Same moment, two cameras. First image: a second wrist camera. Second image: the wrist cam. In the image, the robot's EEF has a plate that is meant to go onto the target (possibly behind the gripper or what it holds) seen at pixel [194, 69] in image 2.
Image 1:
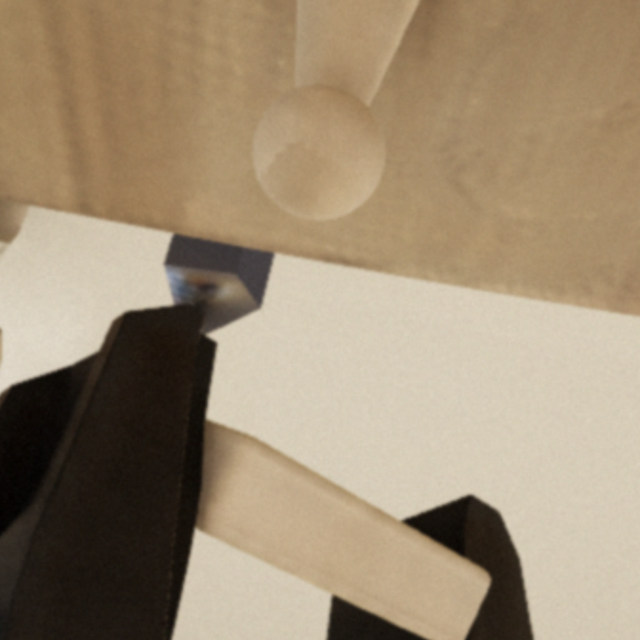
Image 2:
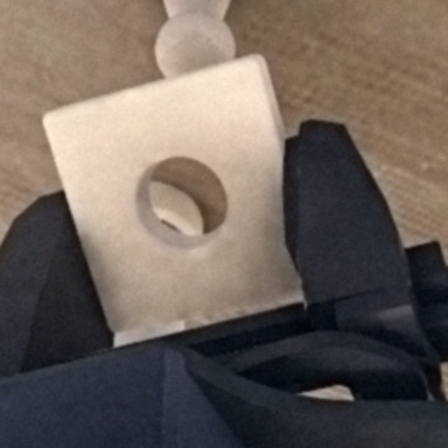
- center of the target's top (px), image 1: (307, 201)
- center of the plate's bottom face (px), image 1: (270, 466)
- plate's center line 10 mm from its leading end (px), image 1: (234, 539)
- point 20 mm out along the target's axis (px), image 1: (282, 311)
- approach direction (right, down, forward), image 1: [0.17, -0.84, 0.52]
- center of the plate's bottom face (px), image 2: (190, 191)
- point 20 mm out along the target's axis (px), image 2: (193, 112)
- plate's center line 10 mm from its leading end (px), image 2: (178, 203)
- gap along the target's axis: 44.2 mm
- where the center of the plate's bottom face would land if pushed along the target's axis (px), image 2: (193, 81)
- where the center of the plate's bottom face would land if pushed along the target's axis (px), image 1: (330, 200)

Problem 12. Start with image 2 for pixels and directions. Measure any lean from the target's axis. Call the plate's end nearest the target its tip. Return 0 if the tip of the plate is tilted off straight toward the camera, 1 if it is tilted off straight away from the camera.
1

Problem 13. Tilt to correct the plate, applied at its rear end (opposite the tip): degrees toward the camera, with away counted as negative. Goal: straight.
-24°

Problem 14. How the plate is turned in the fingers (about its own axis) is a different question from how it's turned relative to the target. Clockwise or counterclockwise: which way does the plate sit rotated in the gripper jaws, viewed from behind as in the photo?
Clockwise

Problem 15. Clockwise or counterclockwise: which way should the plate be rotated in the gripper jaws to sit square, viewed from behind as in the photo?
Counterclockwise

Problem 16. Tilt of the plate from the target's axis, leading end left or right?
right

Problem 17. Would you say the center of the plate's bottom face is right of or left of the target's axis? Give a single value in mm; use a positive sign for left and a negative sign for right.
0.2

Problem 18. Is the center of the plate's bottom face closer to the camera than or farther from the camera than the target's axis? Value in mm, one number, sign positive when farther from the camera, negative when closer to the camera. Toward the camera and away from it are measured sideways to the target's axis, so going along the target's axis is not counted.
3.4

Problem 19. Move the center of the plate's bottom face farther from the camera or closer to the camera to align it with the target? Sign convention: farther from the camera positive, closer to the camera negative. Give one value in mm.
-3.4

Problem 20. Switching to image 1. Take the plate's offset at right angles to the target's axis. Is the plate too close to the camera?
Yes.

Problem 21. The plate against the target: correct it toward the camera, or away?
away
